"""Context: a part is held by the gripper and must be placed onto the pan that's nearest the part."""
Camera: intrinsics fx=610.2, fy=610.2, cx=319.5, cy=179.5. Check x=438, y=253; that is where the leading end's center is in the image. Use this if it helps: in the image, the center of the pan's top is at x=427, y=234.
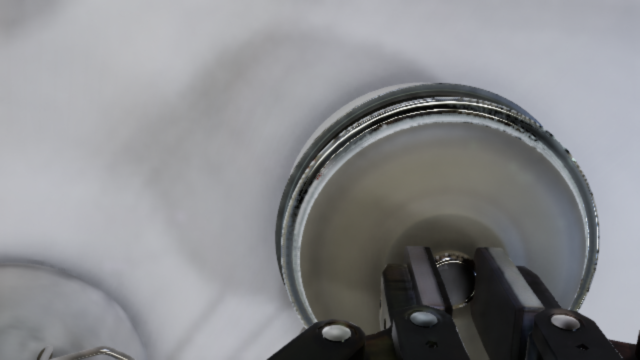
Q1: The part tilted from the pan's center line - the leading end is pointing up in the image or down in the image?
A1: Down

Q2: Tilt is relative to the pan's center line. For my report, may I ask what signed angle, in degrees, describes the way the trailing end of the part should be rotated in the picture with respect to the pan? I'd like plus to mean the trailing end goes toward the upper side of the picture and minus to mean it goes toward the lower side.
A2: -3°

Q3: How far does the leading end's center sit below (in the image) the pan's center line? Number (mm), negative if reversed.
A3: 0
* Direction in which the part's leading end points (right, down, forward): [0.01, -0.29, 0.96]
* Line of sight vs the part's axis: 26°
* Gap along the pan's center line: 14 mm
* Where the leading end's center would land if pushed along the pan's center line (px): x=425, y=234
